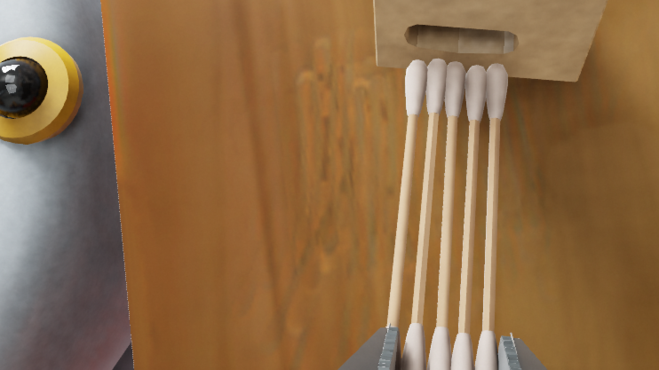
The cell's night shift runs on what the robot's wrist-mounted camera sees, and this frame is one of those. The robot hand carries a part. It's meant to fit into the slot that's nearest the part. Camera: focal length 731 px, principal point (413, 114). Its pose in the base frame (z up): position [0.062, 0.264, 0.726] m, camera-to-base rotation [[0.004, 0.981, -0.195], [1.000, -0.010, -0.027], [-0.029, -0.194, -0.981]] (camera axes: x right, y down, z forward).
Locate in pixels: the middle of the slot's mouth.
(461, 40)

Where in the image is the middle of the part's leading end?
(458, 61)

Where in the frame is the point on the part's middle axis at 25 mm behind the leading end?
(451, 168)

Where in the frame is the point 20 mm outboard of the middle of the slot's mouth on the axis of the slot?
(456, 119)

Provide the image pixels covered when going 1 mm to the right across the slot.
4.6

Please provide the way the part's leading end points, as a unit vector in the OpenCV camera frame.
[0.08, -0.86, 0.50]

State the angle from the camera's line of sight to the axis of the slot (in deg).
53

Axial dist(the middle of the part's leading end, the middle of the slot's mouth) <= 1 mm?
No

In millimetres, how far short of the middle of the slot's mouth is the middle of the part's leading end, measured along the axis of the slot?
7.2 mm

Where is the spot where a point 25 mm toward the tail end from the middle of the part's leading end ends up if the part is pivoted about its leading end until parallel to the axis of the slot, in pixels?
(452, 167)

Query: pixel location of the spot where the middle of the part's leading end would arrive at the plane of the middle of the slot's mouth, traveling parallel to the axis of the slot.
(460, 34)

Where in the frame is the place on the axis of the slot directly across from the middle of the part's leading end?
(459, 68)

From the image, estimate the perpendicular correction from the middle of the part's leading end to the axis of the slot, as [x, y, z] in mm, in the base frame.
[0.8, 0.2, -2.2]

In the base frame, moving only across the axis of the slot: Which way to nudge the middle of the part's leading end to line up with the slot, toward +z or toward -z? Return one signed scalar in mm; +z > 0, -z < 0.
-2.2

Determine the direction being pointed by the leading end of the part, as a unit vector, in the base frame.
[-0.94, 0.08, -0.33]

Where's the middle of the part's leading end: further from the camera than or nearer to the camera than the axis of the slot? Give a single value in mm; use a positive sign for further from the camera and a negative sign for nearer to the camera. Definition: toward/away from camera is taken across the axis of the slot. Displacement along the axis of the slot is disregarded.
-2.3

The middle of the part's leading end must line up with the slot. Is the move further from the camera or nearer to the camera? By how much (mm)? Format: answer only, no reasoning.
2.3 mm further

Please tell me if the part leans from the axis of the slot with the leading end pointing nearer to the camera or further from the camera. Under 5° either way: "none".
none

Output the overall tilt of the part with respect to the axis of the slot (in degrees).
0
